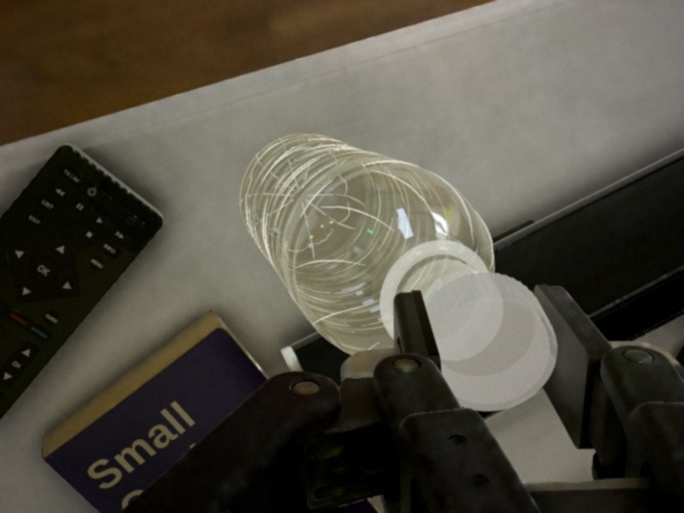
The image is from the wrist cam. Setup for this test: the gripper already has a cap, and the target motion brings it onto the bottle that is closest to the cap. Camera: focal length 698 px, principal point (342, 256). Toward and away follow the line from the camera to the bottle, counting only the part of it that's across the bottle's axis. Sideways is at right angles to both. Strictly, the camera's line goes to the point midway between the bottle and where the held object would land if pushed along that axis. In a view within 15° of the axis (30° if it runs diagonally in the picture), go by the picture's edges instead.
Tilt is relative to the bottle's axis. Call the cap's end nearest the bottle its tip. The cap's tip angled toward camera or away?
away

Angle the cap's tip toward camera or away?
toward

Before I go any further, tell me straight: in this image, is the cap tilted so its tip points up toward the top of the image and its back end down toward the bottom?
Yes
